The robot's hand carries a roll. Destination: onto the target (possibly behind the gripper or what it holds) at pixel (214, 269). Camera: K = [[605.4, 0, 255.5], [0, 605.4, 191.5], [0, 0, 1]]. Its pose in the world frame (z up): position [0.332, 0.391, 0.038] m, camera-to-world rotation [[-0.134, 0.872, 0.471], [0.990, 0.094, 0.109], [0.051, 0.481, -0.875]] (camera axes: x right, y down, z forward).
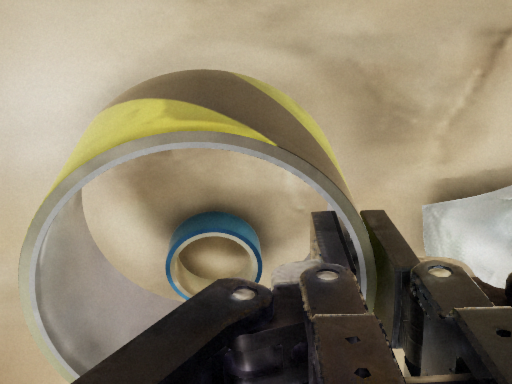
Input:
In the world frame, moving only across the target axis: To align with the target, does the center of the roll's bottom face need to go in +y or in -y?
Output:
+y

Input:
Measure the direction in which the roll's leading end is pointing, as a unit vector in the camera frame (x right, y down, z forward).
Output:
[-0.05, -0.43, 0.90]

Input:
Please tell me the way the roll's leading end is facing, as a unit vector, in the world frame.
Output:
[0.06, 0.01, -1.00]

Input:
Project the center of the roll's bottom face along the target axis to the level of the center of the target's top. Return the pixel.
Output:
(206, 191)

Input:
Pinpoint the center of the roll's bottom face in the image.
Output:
(206, 202)

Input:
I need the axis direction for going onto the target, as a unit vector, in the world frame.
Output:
[0.00, 0.00, -1.00]

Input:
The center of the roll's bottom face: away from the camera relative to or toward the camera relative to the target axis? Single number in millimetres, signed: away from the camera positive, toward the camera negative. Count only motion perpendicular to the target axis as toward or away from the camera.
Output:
-31

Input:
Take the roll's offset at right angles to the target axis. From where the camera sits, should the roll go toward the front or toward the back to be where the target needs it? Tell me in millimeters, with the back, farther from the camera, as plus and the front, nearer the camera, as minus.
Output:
+31 mm

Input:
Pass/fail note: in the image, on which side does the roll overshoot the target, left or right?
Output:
Left

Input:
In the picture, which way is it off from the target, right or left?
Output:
left

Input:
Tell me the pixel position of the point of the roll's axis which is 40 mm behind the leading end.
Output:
(202, 270)

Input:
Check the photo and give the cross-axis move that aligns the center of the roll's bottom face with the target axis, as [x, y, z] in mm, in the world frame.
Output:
[30.9, 5.6, 0.0]

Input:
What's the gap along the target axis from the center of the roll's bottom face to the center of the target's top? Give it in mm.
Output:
7 mm
